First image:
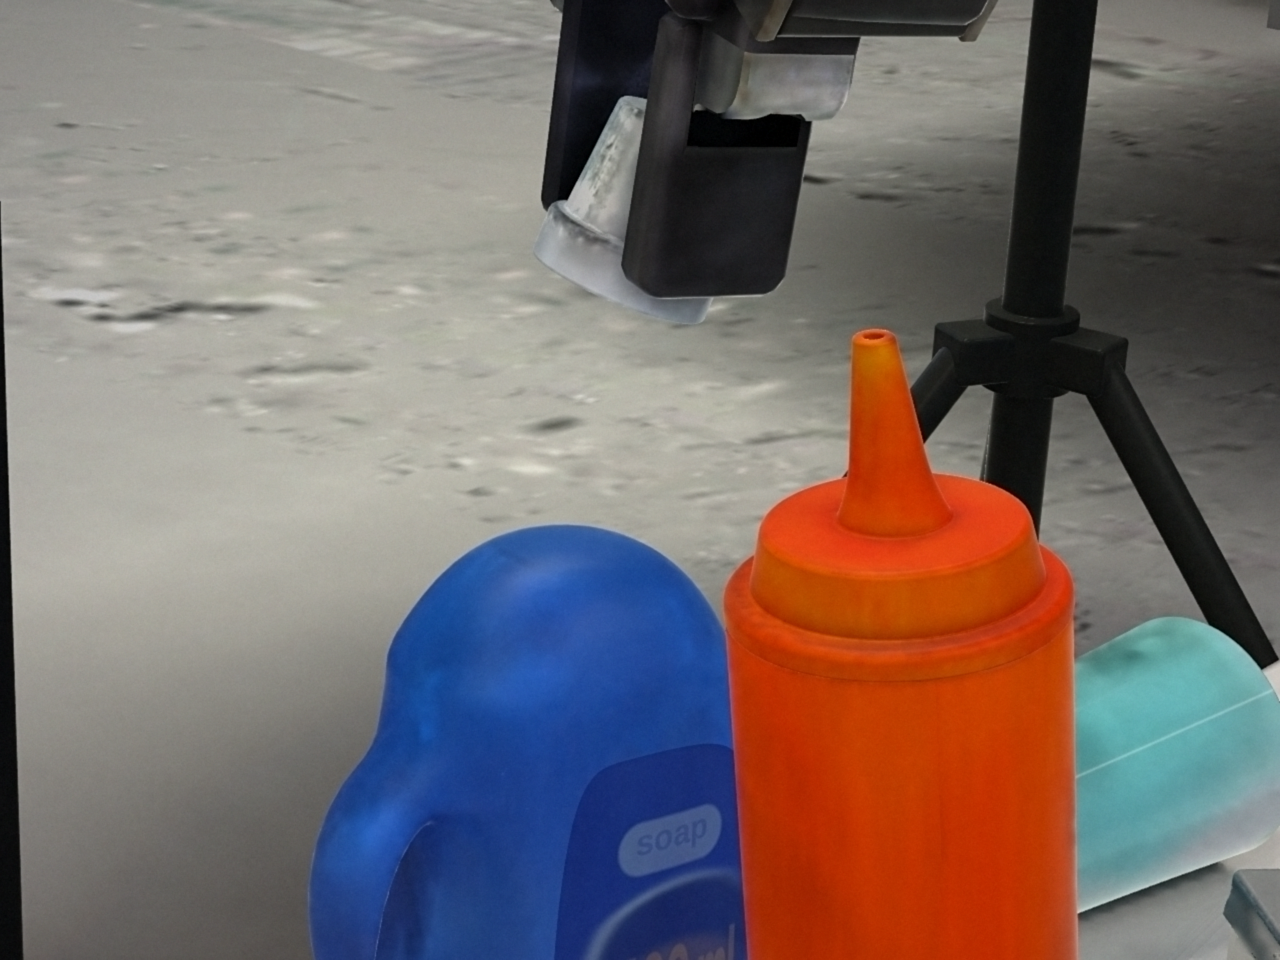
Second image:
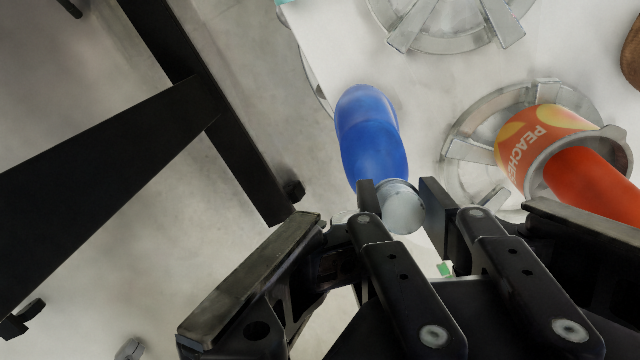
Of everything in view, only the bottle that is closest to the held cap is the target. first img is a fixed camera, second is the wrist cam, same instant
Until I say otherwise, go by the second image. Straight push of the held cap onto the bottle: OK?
No. Swing the held cap's tail end 7° left and 19° farther from the camera, pivoting on its leading end. Move the held cap 4.0 mm left and 5.7 mm farther from the camera. Then push it straight on.
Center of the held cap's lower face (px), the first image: (617, 286)
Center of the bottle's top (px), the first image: (554, 539)
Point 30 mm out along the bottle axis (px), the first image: (564, 337)
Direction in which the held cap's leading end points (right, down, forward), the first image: [-0.38, 0.89, 0.24]
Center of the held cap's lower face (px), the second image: (392, 203)
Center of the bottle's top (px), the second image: (379, 181)
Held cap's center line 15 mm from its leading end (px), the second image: (399, 209)
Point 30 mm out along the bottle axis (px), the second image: (385, 207)
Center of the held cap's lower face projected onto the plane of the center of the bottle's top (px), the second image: (384, 171)
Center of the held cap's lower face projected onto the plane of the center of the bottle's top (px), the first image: (603, 540)
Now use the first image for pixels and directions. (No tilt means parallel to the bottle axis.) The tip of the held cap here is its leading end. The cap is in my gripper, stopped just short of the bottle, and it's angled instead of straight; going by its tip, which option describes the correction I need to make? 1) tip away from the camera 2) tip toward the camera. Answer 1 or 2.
1
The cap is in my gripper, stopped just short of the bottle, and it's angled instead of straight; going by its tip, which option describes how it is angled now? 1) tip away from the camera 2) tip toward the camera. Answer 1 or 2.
2
